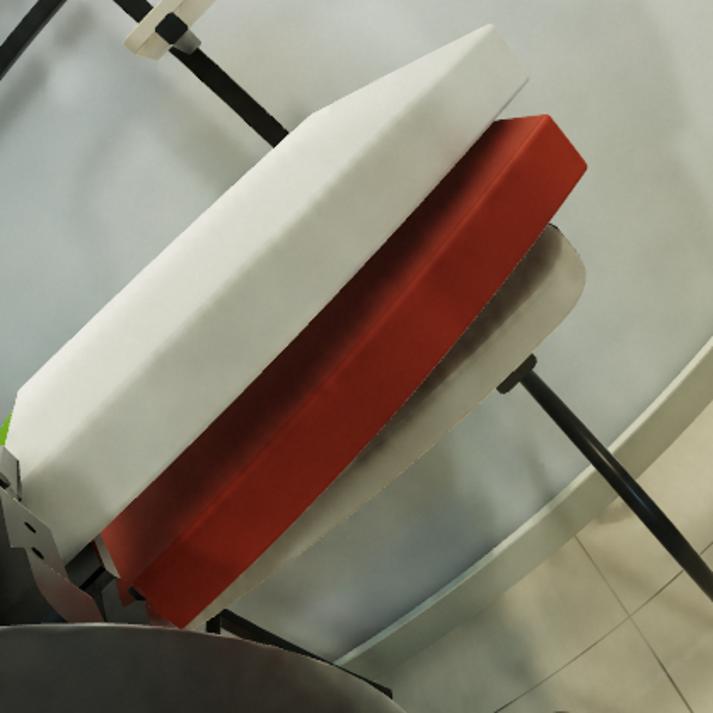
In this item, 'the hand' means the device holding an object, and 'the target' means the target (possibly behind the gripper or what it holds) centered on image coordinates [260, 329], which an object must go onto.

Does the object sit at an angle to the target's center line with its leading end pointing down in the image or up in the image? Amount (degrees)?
down, 6°
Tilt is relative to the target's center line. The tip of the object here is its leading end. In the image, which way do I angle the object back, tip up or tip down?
Tip up
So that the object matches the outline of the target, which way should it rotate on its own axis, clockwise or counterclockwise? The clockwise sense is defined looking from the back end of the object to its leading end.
clockwise
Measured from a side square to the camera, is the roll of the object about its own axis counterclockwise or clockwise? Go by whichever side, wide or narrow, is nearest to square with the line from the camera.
counterclockwise
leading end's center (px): [248, 286]
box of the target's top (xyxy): [73, 110, 549, 640]
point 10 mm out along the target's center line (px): [240, 312]
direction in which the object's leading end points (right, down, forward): [0.64, 0.74, 0.21]
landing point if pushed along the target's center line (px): [276, 311]
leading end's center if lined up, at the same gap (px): [231, 305]
